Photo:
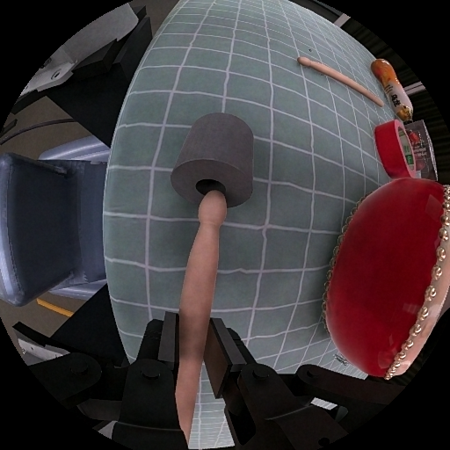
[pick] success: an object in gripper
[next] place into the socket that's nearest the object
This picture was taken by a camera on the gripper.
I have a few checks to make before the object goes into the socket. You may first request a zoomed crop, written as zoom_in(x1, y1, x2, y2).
zoom_in(130, 150, 270, 290)
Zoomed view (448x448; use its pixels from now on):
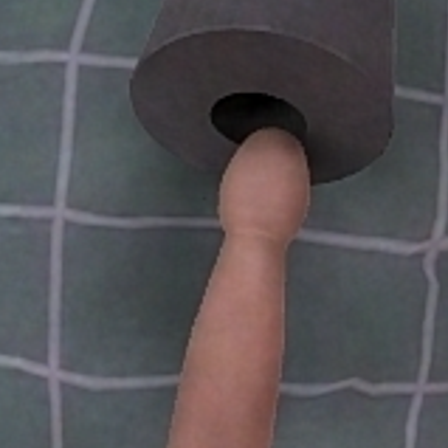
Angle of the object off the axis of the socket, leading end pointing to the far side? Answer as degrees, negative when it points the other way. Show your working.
Leading end at (277, 132)
30 mm back along its center line: (242, 311)
If it were straight, that would be at (248, 307)
The difference has a component of 7.2 px to the far side
At about 1.72 px/mm, that's 7.2 / 1.72 = 4.2 mm
Its back end leans asin(4.2 / 30) = 8° that way, so its leading end points to the near side
Final answer: -8
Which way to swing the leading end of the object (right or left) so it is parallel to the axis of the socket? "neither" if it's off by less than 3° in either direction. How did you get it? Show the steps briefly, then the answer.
Leading end at (277, 132)
30 mm back along its center line: (242, 311)
If it were straight, that would be at (248, 307)
The difference has a component of 4.3 px left
At about 6.81 px/mm, that's 4.3 / 6.81 = 0.6 mm
Its back end leans asin(0.6 / 30) = 1° that way, so its leading end points right
Final answer: neither
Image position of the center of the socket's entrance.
(258, 122)
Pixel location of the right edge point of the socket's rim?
(306, 131)
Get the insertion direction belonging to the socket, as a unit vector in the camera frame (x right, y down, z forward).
[0.12, -0.91, 0.39]
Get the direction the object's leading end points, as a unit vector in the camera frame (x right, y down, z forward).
[0.16, -0.95, 0.26]
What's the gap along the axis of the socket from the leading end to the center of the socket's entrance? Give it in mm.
1.2 mm
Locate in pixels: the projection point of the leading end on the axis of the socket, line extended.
(256, 128)
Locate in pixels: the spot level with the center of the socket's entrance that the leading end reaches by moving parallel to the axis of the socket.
(278, 126)
